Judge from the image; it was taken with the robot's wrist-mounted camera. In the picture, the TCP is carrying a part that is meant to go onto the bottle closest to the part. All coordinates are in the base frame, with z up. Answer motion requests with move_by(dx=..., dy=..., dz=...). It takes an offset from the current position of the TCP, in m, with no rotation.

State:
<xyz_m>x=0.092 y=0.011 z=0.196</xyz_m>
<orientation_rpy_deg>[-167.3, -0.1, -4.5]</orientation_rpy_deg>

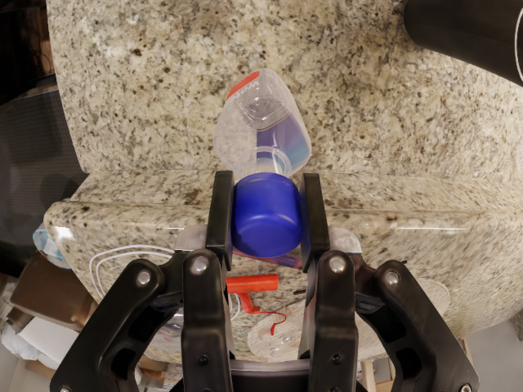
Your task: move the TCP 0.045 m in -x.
move_by(dx=-0.045, dy=0.000, dz=0.000)
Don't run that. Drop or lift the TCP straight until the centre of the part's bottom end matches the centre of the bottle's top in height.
move_by(dx=0.000, dy=0.000, dz=-0.022)
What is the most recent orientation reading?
[-167.3, -0.1, -4.5]
